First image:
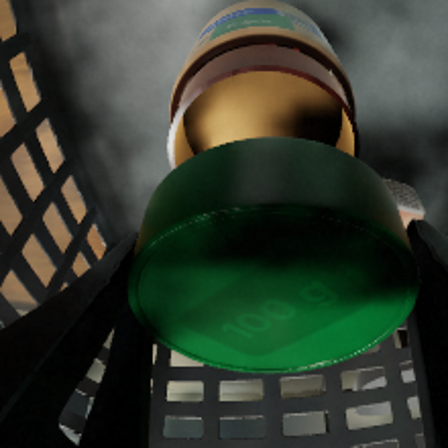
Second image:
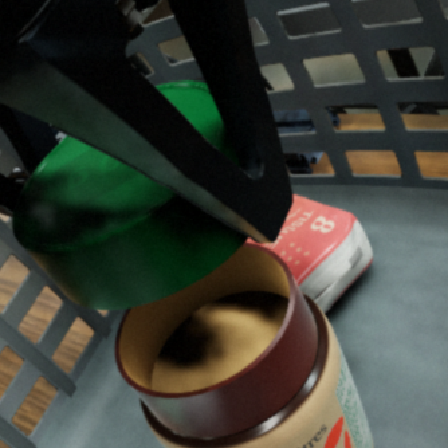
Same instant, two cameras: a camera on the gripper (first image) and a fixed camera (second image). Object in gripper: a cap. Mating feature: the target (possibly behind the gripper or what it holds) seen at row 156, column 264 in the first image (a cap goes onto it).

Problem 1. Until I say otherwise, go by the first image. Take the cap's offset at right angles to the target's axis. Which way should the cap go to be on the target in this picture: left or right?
left
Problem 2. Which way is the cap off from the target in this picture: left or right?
right
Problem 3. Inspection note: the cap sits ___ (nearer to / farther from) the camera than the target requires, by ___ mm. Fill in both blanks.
Farther from, 8 mm
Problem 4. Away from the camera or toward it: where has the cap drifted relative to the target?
Away from it
